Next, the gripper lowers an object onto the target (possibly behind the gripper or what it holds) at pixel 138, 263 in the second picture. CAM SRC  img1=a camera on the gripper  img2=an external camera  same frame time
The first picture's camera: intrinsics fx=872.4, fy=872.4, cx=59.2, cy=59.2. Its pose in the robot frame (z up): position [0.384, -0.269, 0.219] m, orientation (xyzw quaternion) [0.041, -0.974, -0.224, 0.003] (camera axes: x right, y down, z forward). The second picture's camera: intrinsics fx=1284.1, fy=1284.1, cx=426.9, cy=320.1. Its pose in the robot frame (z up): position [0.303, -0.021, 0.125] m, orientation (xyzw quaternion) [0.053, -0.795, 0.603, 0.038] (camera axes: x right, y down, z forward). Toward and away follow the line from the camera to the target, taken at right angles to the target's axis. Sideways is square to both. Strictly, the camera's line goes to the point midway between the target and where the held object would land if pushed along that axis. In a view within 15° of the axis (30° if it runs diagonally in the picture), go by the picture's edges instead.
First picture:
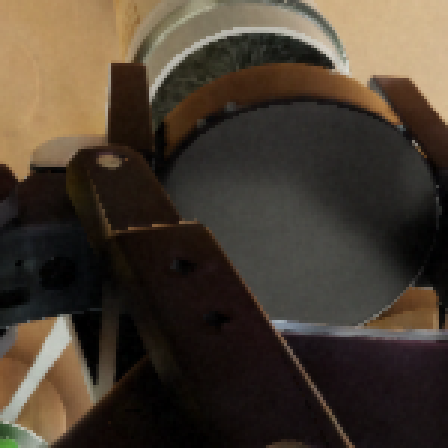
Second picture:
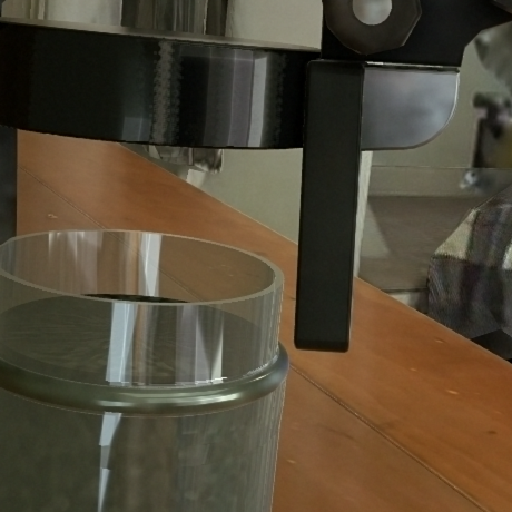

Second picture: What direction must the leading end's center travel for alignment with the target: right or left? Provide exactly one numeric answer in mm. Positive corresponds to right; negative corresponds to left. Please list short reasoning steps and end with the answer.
Leading end at (151, 127), target at (138, 263)
Gap along the axis ≈ 18.9 mm
Pushed straight on, it lands at (142, 264)
Its miss has a component of 3.8 px right
Scale that way ≈ 7.48 px/mm
Offset = 3.8 / 7.48 = 0.5 mm
=> -0.5
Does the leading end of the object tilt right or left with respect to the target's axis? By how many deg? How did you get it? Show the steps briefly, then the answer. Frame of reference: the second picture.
Leading end at (151, 127)
10 mm back along its center line: (155, 51)
If it were straight, that would be at (156, 51)
The difference has a component of 1.3 px left
At about 7.83 px/mm, that's 1.3 / 7.83 = 0.2 mm
Its rear end leans asin(0.2 / 10) = 1° that way, so its leading end points right
=> Right, 1 degree
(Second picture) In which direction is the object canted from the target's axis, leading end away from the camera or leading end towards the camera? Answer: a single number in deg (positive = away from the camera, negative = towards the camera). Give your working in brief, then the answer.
If it were straight, the object would be seen about 81° from end-on
It's seen about 85° from end-on
Its rear end leans 85 - 81 = 4° away from the camera, so its leading end points towards the camera
=> -4
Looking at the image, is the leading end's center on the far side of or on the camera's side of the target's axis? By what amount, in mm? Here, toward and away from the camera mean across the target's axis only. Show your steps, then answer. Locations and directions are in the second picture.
The second picture: leading end at (151, 127), target at (138, 263)
The first picture: leading end at (274, 187), target at (249, 126)
Let g be the gap along the axis, d the offset away from the second picture's camera, and s the offset to the right in the second picture
s ≈ 0.5 mm
In the second picture it looks 18.1 mm out along the axis: 0.97 g + 0.25 d = 18.1
In the first picture it looks 10.7 mm out along the axis: 0.53 g - 0.82 d + 0.2 s = 10.7
Solving: g = 18.9 mm, d = -0.7 mm
=> Camera's side, 0.7 mm
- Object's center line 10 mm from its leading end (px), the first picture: (286, 221)
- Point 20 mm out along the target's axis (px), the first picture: (272, 188)
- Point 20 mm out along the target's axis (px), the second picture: (148, 118)
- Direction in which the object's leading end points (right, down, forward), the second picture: [-0.10, 0.97, 0.22]
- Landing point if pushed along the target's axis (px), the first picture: (252, 128)
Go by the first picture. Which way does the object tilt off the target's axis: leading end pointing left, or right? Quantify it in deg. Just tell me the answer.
0 degrees
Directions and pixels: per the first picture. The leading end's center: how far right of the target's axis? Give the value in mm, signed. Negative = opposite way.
0.3
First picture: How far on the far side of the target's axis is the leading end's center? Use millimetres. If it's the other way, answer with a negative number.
0.7
